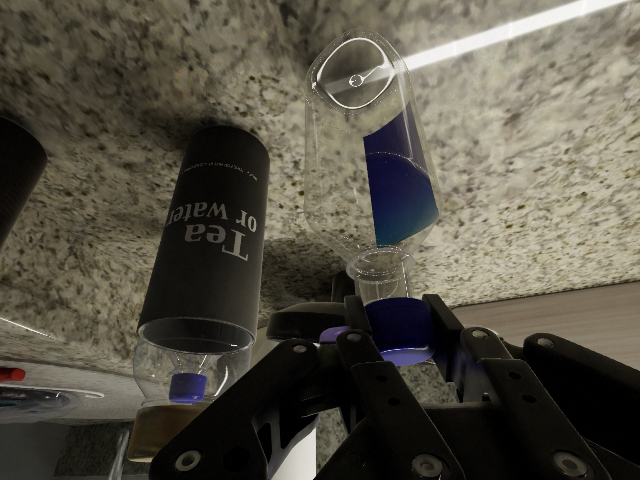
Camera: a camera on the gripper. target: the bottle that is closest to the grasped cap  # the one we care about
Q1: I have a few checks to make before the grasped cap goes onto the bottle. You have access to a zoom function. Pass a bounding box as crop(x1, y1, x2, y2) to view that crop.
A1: crop(320, 250, 470, 400)
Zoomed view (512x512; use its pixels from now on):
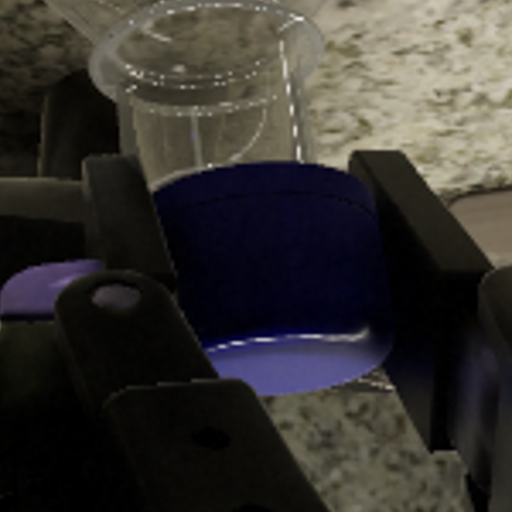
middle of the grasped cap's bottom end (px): (252, 210)
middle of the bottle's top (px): (223, 201)
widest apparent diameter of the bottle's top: 198 px
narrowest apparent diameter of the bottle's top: 77 px
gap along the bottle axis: 2.3 mm
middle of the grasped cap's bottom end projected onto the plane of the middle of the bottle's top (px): (250, 194)
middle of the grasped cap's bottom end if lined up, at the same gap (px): (225, 218)
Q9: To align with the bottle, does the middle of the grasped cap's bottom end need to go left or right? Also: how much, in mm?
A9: 3.6 mm left
